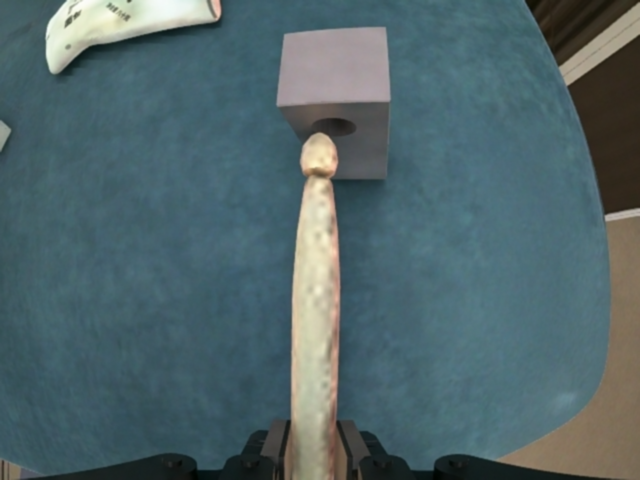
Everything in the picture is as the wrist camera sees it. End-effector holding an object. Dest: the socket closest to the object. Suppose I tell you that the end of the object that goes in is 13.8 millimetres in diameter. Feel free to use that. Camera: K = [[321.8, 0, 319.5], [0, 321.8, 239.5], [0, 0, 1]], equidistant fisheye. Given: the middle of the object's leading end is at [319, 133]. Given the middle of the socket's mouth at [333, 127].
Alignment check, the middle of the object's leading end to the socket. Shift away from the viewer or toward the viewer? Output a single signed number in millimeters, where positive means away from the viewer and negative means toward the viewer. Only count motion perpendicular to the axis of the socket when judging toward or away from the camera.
-3.1
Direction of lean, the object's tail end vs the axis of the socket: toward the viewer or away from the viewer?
toward
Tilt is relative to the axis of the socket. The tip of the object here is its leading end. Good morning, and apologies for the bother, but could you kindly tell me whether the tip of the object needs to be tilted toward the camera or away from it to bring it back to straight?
Toward
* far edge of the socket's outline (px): [333, 136]
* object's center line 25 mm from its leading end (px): [318, 196]
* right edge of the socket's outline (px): [356, 128]
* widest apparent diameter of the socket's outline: 46 px
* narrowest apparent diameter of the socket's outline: 19 px
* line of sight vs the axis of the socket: 65.6 degrees
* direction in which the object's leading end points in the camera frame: [0.02, -0.99, 0.14]
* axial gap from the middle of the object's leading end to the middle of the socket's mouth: 1.4 mm
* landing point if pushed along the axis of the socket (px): [319, 130]
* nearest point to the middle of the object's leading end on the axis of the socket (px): [333, 131]
